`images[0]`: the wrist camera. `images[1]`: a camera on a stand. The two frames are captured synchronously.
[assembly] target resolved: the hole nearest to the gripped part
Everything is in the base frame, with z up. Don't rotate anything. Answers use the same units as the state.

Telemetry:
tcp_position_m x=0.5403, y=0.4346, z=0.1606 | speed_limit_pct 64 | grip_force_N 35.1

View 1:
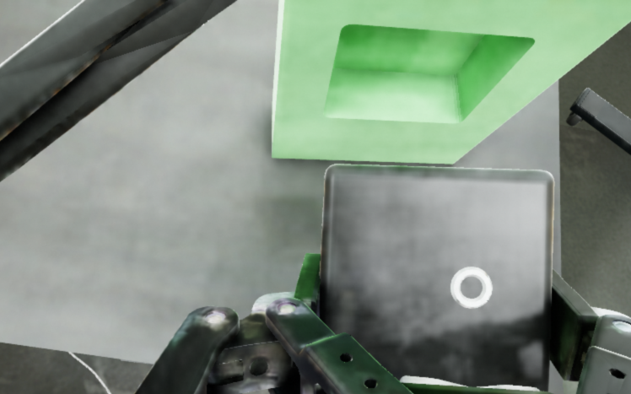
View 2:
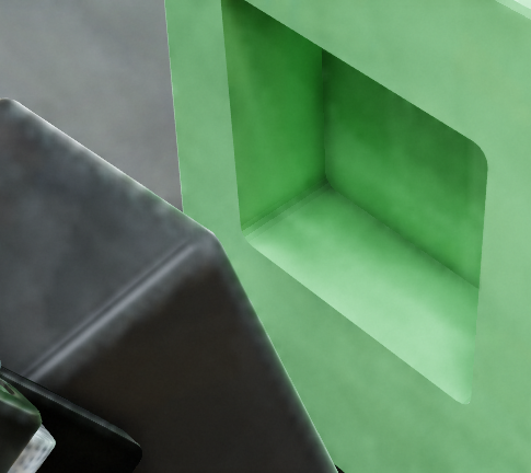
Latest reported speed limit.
64%
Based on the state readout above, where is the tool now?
x=0.5403, y=0.4346, z=0.1606
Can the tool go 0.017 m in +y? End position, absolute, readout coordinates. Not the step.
x=0.5403, y=0.4516, z=0.1606
